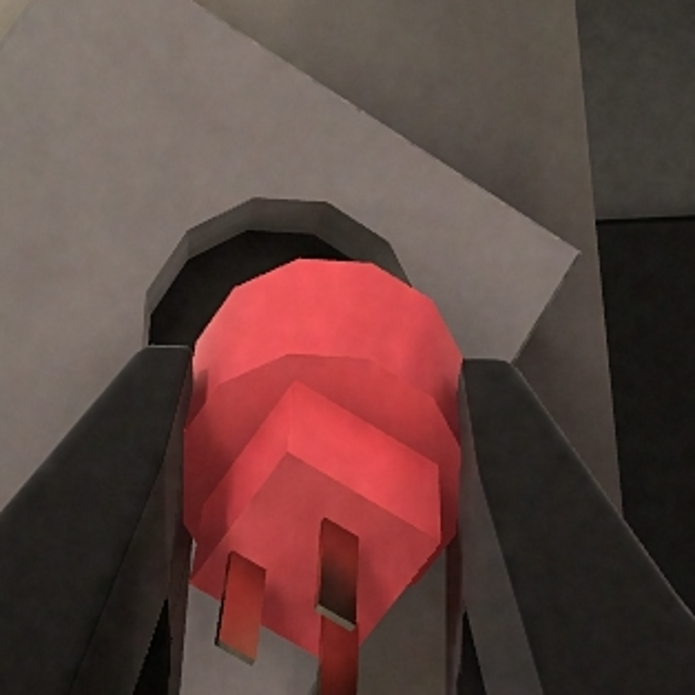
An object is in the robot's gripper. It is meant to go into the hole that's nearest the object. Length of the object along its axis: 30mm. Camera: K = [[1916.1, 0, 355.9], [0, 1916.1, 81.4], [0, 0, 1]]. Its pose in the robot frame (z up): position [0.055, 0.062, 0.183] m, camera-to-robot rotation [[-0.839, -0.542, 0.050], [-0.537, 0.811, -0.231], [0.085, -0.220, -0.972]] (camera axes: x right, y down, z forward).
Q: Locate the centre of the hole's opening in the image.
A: [283, 337]
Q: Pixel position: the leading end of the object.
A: [328, 374]
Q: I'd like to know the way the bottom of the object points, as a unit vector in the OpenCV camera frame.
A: [0.02, -0.33, 0.95]
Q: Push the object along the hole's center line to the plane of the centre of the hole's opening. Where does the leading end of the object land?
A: [307, 396]
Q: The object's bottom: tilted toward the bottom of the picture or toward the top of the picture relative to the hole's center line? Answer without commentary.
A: Up
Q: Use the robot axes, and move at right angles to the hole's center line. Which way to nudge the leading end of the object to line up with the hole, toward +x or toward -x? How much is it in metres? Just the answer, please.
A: 0.004 m +x
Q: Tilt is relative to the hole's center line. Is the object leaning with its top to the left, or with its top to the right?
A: Top to the left
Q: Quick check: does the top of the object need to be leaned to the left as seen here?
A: No.
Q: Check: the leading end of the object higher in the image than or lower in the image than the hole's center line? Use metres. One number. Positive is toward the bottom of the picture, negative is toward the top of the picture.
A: +0.005
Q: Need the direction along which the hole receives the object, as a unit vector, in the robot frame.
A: [0.00, 0.00, -1.00]
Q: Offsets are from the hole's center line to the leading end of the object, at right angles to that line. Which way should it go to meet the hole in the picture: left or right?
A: Left
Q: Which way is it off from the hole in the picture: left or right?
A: Right
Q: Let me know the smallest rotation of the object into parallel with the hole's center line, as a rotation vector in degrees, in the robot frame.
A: [30, 12, 0]
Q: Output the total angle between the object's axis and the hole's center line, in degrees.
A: 32.3
